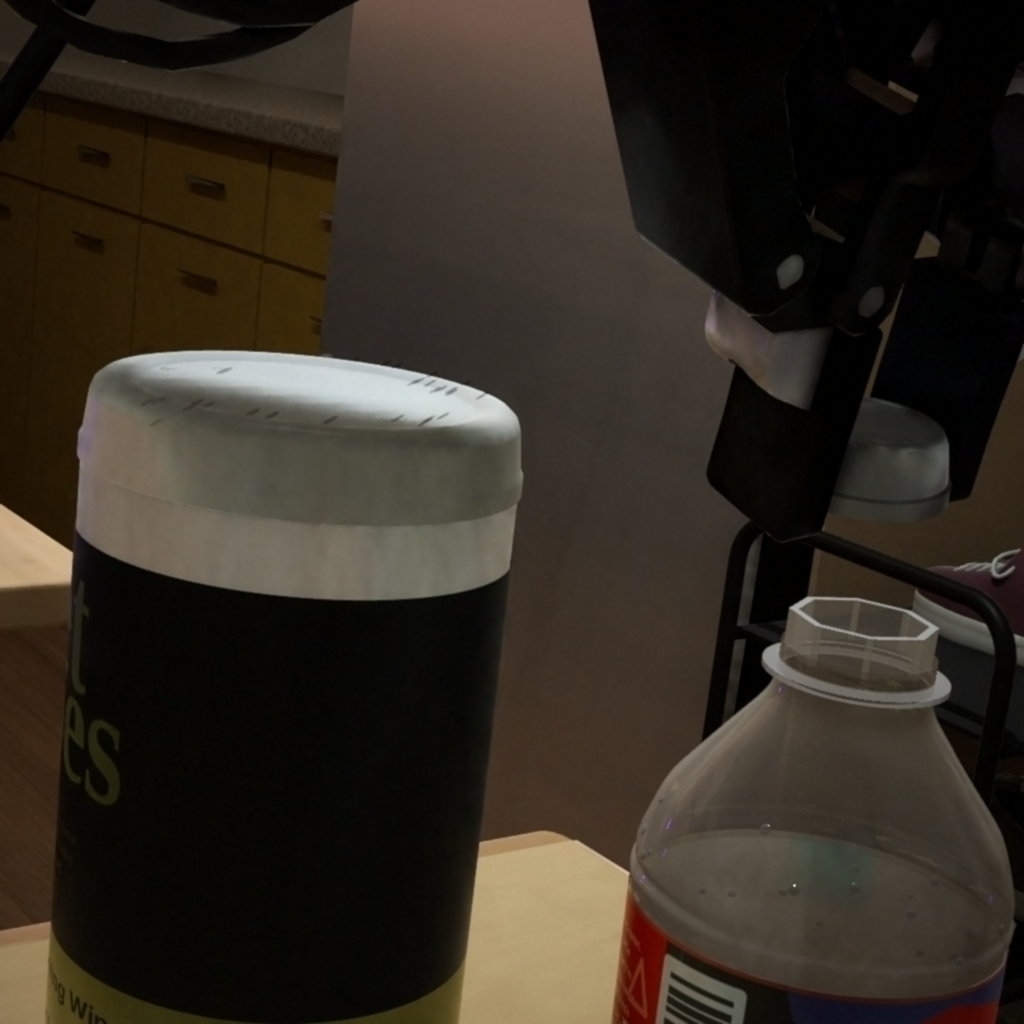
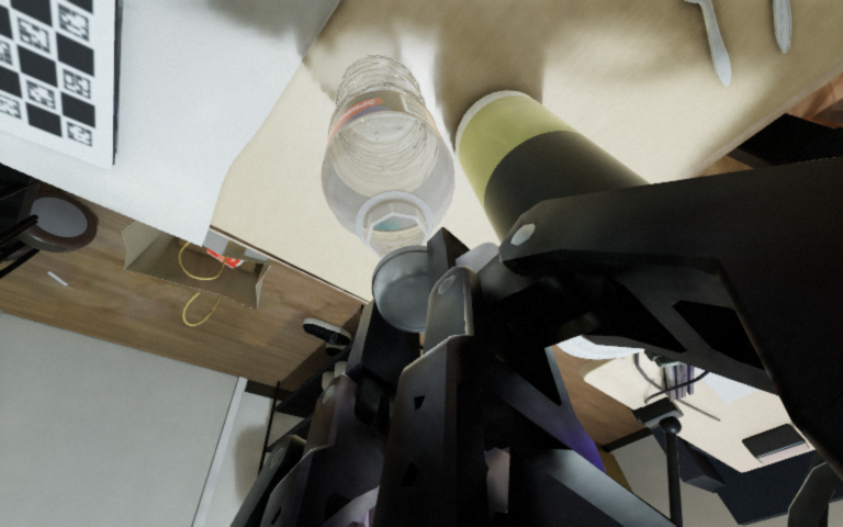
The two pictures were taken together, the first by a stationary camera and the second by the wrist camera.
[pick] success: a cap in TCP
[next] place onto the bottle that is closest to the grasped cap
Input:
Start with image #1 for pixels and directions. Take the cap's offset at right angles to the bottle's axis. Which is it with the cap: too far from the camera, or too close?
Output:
Too far from the camera, 3.3 mm.

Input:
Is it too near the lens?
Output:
No

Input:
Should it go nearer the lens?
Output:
Yes

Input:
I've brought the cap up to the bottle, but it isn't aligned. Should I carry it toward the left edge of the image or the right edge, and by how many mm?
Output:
The right edge, 4.6 mm

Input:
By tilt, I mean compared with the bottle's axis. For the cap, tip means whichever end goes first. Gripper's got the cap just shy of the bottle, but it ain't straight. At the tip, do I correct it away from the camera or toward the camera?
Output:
Toward

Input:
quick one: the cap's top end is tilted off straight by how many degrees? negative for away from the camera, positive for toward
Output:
+10°

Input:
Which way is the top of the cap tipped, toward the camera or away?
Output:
toward
